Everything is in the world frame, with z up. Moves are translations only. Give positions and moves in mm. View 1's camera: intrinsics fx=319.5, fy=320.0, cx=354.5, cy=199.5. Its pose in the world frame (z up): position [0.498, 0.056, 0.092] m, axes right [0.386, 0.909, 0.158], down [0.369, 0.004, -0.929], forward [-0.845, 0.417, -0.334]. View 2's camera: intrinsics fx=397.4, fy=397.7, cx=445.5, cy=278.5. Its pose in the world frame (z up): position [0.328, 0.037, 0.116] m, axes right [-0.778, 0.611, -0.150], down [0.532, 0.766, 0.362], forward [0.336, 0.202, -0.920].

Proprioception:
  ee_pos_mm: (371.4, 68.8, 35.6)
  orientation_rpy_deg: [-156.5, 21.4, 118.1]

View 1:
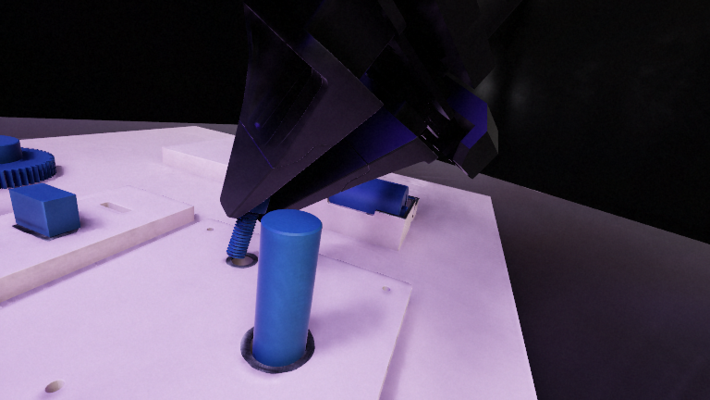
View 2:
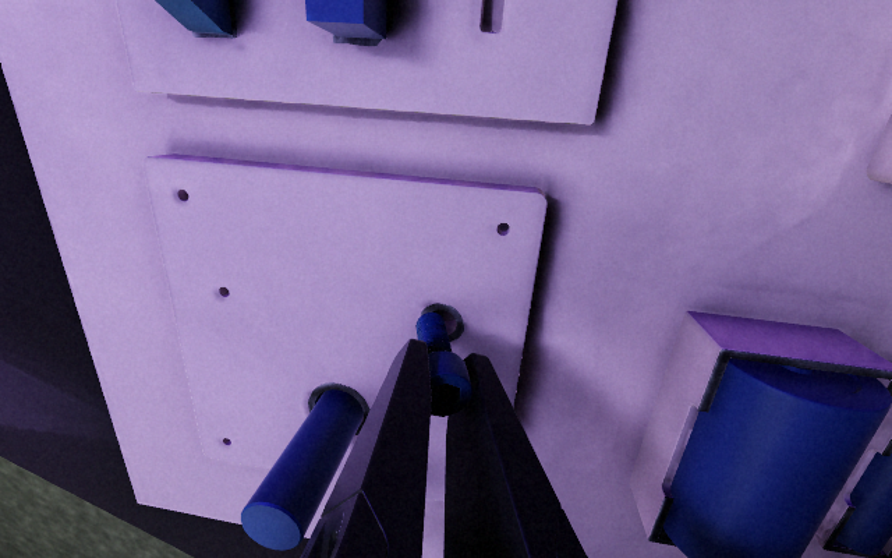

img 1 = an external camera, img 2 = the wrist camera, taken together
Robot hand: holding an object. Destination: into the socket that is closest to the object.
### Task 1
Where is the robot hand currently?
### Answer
(371.4, 68.8, 35.6)
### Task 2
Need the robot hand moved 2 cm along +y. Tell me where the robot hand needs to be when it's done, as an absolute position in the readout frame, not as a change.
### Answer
(371.4, 88.8, 35.6)
